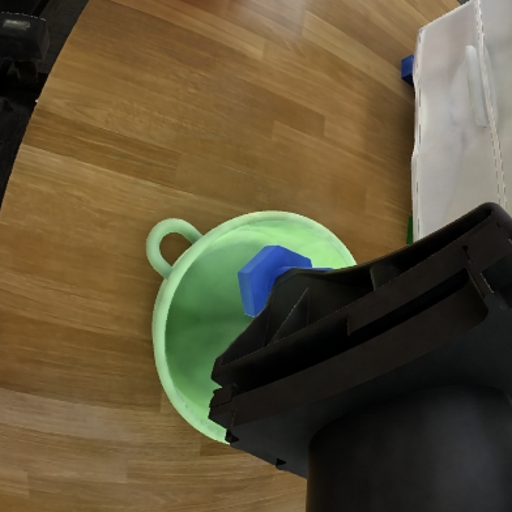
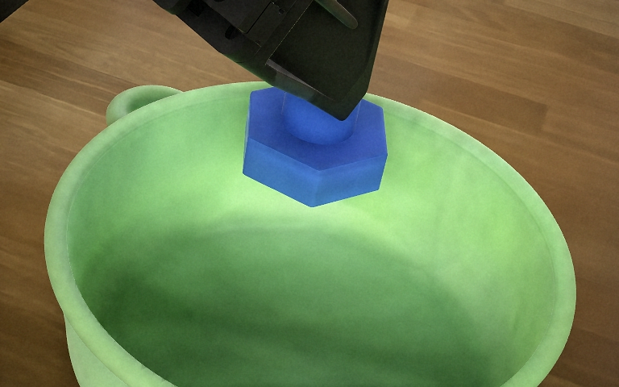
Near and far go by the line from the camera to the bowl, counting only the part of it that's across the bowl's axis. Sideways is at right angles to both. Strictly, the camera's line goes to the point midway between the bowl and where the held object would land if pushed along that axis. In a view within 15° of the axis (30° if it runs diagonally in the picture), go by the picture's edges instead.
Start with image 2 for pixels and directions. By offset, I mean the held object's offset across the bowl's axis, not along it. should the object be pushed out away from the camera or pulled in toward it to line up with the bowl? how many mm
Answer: pulled in toward the camera, 32 mm

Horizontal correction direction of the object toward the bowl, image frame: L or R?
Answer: R

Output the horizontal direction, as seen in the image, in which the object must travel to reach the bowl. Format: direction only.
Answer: right
